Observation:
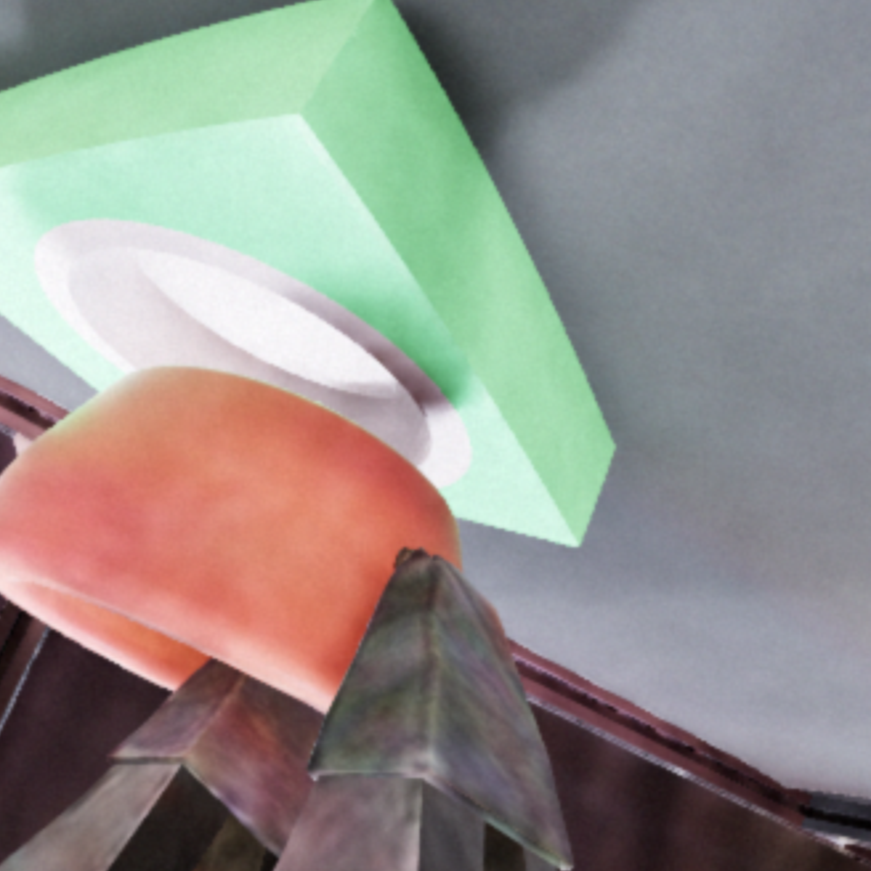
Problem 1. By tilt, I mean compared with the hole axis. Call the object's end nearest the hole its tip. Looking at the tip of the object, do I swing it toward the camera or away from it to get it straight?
Toward

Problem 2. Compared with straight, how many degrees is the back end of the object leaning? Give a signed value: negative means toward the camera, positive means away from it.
-7°

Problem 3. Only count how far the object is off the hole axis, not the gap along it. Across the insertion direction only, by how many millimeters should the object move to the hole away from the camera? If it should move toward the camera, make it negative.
+27 mm

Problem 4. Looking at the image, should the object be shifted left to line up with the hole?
Yes
